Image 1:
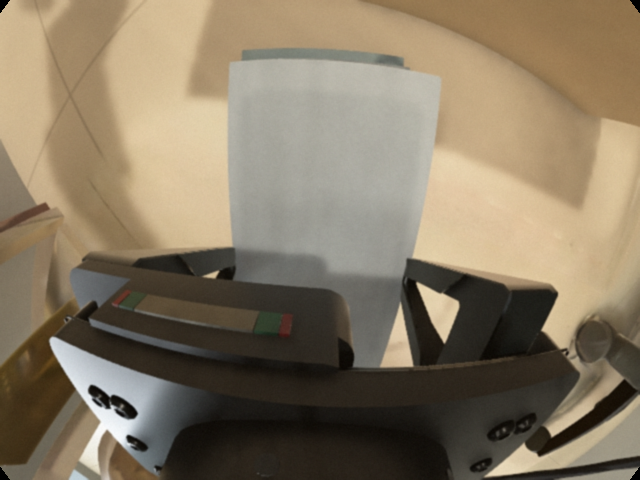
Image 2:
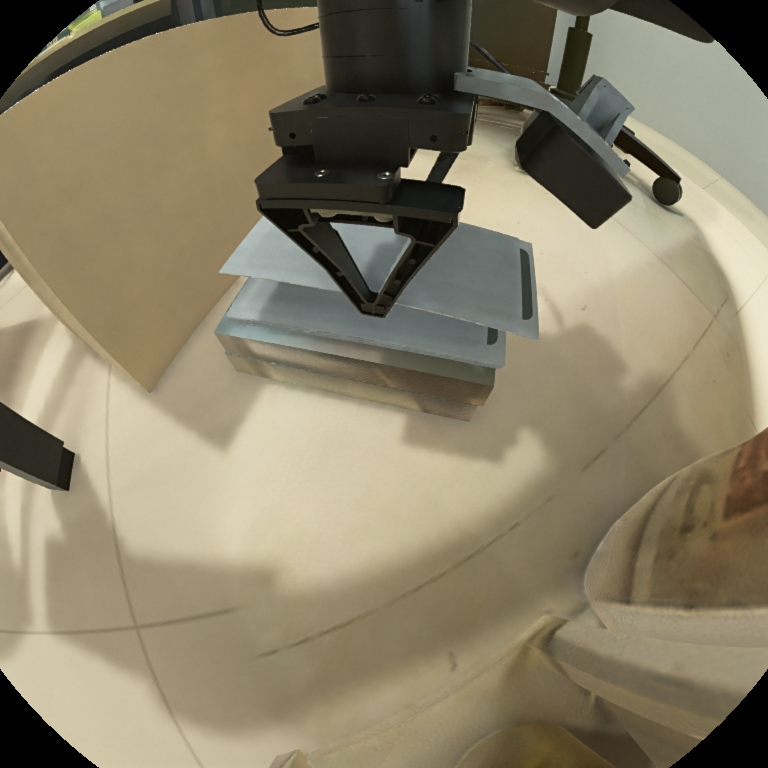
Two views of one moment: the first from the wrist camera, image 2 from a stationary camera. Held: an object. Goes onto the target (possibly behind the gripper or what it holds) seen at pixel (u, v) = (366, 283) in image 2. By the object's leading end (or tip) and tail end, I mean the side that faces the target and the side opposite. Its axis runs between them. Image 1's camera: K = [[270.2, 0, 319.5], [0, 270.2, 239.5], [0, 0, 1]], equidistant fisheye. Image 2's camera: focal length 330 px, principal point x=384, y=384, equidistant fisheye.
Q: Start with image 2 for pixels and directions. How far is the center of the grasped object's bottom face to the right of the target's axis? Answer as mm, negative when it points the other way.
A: 13.6
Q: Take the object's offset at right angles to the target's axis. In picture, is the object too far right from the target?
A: Yes
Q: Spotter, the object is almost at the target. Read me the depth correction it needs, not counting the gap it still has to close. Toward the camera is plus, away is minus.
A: -4.1 mm
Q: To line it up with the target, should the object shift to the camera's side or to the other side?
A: the other side
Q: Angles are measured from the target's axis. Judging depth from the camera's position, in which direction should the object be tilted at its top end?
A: Away from the camera's position
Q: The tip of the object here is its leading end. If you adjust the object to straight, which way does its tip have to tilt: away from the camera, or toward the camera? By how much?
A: Toward the camera, 2 degrees
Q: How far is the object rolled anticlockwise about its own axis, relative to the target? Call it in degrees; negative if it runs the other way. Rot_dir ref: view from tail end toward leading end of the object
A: -1
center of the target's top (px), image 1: x=324, y=215
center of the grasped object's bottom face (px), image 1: x=320, y=265
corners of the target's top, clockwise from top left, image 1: x=252, y=58, x=411, y=66, x=376, y=336, x=258, y=330
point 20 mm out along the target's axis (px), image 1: x=323, y=227
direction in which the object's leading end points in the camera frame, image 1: [0.05, -0.43, 0.90]
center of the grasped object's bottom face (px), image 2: x=387, y=247
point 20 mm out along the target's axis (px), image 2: x=364, y=260
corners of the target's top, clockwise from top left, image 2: x=276, y=237, x=498, y=266, x=497, y=361, x=224, y=315
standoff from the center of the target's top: 32.5 mm
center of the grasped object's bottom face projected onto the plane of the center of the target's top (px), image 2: x=387, y=287
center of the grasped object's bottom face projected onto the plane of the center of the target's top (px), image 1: x=322, y=239
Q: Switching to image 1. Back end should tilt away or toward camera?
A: toward
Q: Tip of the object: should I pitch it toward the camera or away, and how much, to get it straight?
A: Away, 4°
